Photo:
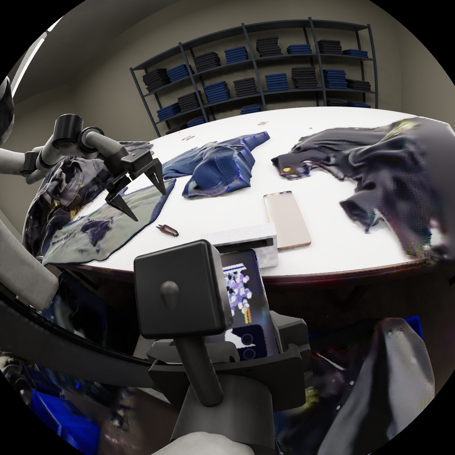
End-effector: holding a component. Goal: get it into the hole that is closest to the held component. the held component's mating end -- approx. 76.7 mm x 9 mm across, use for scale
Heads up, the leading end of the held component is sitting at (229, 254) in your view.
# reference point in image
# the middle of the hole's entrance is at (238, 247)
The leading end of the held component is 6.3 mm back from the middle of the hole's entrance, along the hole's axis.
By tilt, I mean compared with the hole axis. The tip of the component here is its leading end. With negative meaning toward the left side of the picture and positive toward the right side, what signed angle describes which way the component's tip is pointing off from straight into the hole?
-6°

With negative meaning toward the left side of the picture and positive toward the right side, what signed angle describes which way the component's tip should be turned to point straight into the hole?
+6°

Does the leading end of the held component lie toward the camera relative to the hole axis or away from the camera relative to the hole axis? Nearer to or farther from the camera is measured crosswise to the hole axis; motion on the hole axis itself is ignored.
away

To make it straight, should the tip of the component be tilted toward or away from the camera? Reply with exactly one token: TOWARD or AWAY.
TOWARD

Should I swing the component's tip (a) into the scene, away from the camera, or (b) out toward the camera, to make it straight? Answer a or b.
b

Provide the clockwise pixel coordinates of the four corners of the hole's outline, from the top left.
(210, 247), (266, 239), (267, 245), (212, 253)

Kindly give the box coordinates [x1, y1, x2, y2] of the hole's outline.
[210, 239, 267, 253]

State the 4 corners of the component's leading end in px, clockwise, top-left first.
(204, 258), (252, 247), (253, 251), (206, 261)

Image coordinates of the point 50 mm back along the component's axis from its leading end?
(232, 283)

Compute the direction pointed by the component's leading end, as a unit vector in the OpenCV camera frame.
[-0.08, -0.65, 0.76]

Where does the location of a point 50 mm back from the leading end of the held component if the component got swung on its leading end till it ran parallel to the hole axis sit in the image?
(229, 285)

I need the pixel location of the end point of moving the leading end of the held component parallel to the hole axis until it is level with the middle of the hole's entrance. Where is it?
(229, 251)
